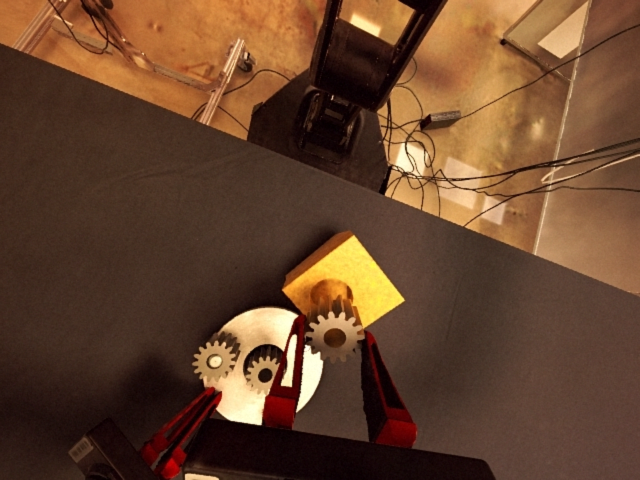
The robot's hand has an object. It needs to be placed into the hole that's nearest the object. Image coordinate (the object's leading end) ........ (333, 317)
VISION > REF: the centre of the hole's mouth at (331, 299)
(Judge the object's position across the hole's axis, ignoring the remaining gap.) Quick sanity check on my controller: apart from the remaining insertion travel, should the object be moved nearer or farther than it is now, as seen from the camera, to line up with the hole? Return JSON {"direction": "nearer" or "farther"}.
{"direction": "farther"}
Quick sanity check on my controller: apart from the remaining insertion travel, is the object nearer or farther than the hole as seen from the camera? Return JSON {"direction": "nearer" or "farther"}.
{"direction": "nearer"}
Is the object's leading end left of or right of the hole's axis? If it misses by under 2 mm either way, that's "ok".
ok
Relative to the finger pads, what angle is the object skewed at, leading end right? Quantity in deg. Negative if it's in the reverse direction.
0.1
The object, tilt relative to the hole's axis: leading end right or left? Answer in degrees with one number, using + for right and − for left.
-0.1
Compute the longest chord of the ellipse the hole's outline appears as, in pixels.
44 px
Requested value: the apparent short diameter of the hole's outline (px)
41 px
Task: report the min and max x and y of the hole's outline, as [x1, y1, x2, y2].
[309, 278, 353, 319]
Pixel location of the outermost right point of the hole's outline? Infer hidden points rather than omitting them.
(353, 297)
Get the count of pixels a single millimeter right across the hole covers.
1.0
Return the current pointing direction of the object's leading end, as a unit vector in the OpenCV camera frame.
[0.01, -0.22, 0.98]
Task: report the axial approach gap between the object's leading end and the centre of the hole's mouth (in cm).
3.6 cm
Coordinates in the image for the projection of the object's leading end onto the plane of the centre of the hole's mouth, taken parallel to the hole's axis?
(331, 296)
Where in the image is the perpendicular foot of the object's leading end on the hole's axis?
(332, 320)
